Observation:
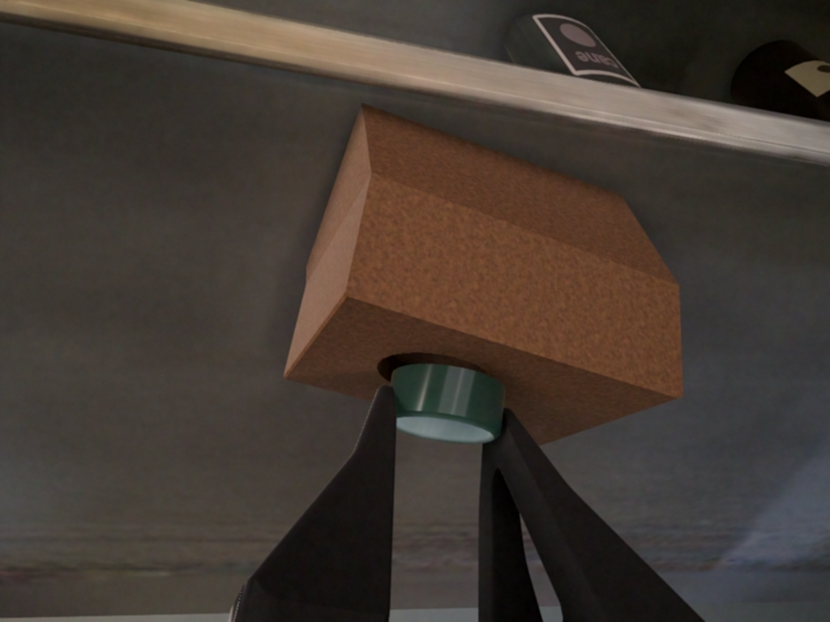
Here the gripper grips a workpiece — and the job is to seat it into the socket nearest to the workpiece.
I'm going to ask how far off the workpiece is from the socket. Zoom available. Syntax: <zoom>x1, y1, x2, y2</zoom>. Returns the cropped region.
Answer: <zoom>360, 300, 600, 540</zoom>
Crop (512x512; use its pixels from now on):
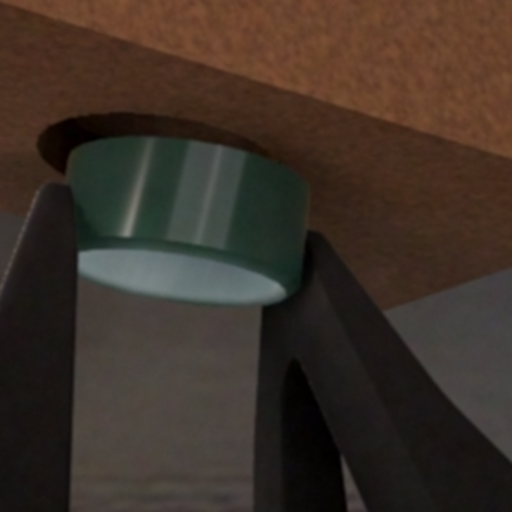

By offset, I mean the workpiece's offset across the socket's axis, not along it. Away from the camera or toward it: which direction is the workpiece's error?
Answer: Toward the camera.

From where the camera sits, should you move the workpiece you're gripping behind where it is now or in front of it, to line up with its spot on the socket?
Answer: Behind

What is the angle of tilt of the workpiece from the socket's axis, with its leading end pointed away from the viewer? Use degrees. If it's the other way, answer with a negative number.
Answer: -4

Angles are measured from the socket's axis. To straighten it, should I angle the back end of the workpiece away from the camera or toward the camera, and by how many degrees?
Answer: Toward the camera, 4 degrees

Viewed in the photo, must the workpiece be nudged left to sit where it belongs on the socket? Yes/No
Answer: Yes

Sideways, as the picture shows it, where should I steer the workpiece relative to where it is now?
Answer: Further left

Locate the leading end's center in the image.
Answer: (188,177)

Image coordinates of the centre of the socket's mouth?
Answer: (160,163)

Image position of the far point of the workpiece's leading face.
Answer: (183,208)

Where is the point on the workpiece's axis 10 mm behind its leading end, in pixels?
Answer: (176,262)

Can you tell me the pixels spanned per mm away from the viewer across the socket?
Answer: 3.0

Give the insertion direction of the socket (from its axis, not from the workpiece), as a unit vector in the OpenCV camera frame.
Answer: [0.14, -0.89, 0.44]

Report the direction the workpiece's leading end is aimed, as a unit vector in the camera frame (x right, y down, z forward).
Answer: [0.15, -0.91, 0.37]

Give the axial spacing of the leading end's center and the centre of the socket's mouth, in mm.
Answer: 2.7

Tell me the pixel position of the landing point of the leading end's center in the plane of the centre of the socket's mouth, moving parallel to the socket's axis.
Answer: (191,155)

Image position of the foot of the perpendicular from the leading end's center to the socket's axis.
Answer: (157,184)

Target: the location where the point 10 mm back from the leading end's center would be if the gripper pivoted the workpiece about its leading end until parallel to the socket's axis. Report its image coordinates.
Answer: (177,260)
